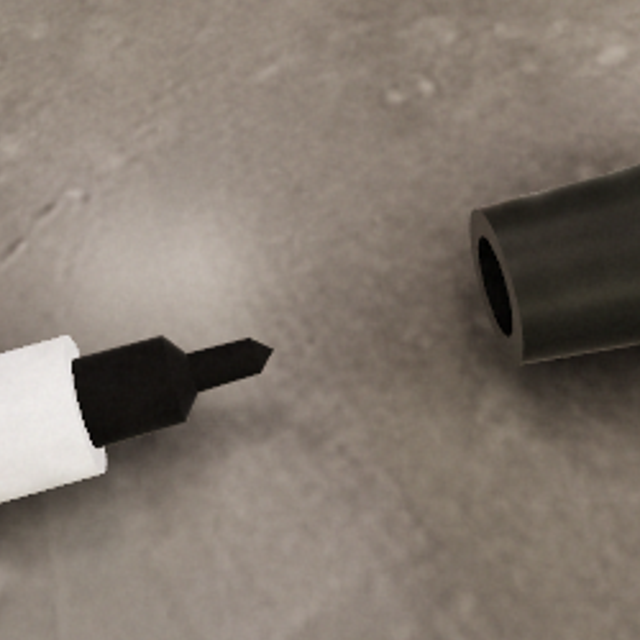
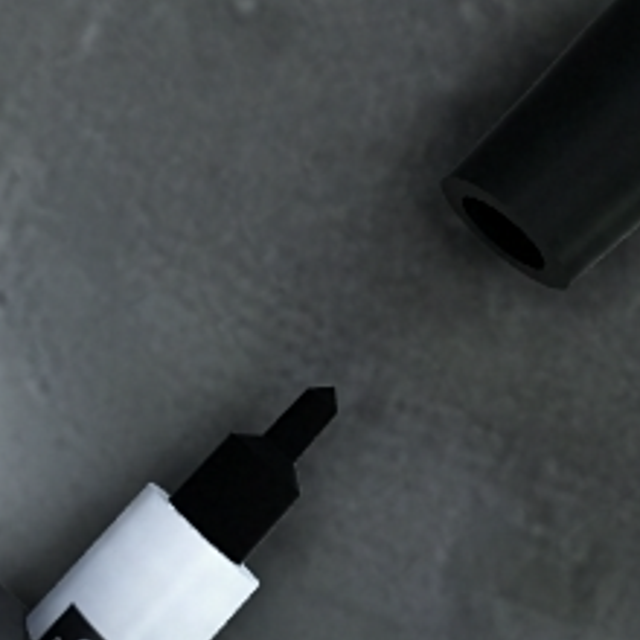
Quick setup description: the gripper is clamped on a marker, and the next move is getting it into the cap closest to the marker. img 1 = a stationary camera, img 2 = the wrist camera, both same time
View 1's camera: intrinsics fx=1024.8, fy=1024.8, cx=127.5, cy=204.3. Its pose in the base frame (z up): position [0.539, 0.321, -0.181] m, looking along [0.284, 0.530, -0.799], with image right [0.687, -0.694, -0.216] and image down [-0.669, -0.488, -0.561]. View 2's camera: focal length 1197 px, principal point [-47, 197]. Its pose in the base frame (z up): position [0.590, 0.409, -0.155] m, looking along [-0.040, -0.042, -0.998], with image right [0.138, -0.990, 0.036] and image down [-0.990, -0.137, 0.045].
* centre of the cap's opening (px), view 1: [494, 286]
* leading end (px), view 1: [273, 349]
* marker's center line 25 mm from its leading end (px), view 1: [50, 413]
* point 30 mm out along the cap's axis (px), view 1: [209, 349]
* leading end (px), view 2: [335, 386]
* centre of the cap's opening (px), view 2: [502, 232]
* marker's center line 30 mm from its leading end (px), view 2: [147, 594]
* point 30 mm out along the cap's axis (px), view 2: [293, 430]
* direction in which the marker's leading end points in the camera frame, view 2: [0.67, -0.74, -0.01]
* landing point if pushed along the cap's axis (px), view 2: [496, 234]
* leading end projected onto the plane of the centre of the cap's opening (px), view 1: [495, 301]
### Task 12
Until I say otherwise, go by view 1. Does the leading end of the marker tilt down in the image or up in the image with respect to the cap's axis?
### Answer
up
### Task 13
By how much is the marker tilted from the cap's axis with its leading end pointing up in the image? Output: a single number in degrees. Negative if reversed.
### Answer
3
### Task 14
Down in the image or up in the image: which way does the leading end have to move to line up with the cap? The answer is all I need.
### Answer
up
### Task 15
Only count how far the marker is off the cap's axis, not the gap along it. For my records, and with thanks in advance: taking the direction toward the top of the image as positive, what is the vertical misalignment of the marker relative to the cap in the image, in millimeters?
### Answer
-1.5 mm
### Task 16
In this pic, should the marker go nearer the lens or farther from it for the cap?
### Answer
Nearer
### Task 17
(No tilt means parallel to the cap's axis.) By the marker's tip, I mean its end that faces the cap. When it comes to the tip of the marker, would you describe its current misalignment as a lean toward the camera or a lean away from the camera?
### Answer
Away
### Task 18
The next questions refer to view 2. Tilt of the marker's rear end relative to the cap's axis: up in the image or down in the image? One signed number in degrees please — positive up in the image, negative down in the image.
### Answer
-4
